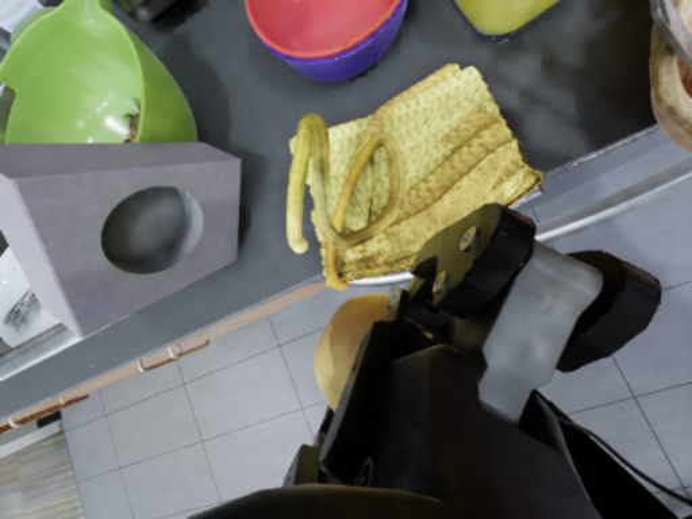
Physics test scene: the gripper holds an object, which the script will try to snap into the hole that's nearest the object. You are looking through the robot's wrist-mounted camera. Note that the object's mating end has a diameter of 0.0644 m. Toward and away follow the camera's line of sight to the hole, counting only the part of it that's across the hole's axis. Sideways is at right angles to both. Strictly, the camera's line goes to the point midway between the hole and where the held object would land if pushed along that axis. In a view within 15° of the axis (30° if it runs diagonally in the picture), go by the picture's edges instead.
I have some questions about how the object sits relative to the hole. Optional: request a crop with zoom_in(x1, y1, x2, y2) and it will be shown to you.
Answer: zoom_in(30, 70, 440, 480)
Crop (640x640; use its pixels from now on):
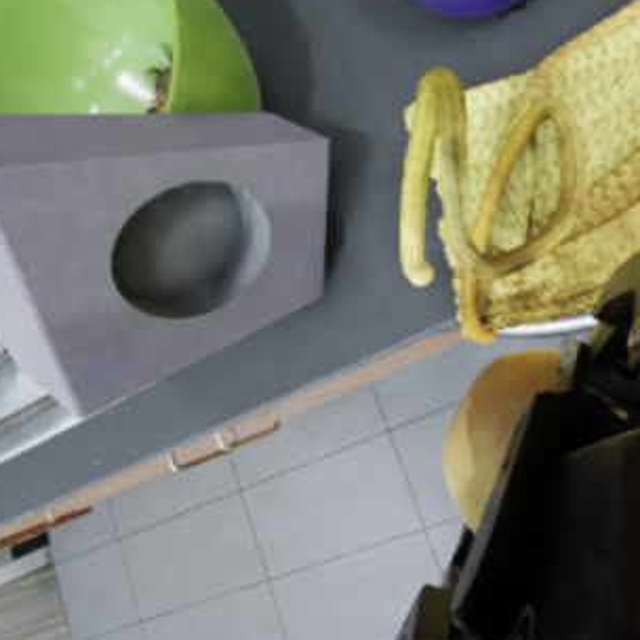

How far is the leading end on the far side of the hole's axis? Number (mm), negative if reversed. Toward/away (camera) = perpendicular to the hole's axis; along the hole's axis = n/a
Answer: -3.1

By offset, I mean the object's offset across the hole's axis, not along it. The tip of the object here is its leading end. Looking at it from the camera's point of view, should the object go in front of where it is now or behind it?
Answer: behind

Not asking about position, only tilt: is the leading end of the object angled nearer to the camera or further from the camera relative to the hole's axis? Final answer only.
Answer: Nearer

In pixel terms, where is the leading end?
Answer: (461, 403)

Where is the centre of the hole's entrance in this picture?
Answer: (203, 252)

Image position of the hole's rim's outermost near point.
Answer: (133, 211)

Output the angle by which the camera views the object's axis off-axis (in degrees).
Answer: 88 degrees

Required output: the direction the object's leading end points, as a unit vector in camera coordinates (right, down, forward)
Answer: [-0.89, -0.45, 0.09]

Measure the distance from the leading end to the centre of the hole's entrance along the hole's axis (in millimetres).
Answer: 133.8 mm

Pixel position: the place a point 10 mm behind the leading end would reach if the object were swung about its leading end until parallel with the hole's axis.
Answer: (485, 418)

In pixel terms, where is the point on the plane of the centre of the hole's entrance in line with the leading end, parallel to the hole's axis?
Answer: (198, 249)
